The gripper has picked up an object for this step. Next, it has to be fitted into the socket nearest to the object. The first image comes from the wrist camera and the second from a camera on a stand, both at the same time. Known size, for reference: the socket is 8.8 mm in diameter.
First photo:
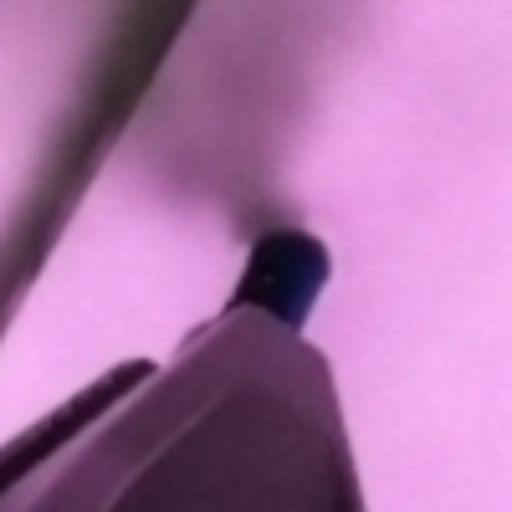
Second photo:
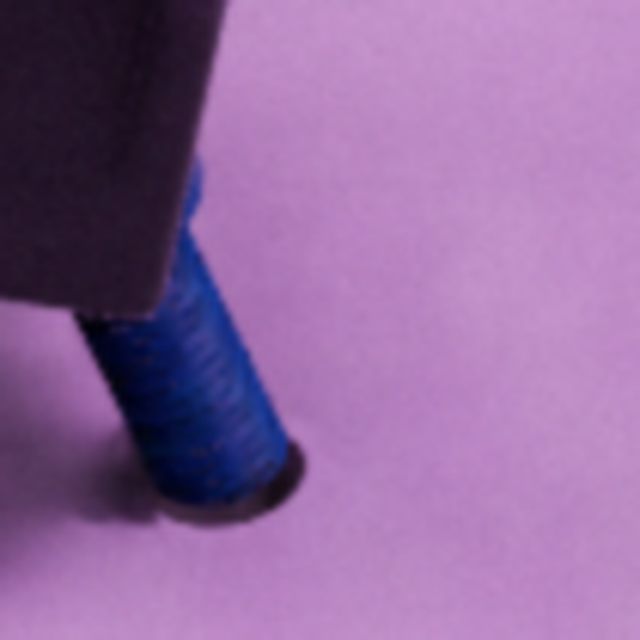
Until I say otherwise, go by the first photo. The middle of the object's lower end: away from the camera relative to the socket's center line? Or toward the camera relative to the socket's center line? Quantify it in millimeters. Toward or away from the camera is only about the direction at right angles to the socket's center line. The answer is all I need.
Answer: toward, 0.2 mm
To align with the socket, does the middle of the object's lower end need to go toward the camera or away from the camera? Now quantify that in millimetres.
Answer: away, 0.2 mm
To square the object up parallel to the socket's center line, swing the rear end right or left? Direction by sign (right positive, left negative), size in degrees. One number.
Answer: 9.8
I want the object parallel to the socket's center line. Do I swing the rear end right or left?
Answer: right
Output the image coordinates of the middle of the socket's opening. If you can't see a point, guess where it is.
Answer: (289,264)
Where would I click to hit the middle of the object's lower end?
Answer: (288,267)
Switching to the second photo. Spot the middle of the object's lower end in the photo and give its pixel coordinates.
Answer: (221,461)
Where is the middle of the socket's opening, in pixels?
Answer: (227,475)
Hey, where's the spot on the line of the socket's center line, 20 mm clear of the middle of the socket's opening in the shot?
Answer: (163,198)
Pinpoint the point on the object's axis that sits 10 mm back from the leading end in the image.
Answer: (163,339)
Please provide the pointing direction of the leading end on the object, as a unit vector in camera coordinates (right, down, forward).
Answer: [0.29, 0.74, 0.61]
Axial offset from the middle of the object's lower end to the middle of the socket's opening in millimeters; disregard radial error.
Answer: 0.9 mm
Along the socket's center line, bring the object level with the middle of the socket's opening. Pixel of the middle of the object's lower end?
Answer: (224,474)
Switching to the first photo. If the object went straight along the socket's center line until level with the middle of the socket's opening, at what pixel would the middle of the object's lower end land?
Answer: (289,262)
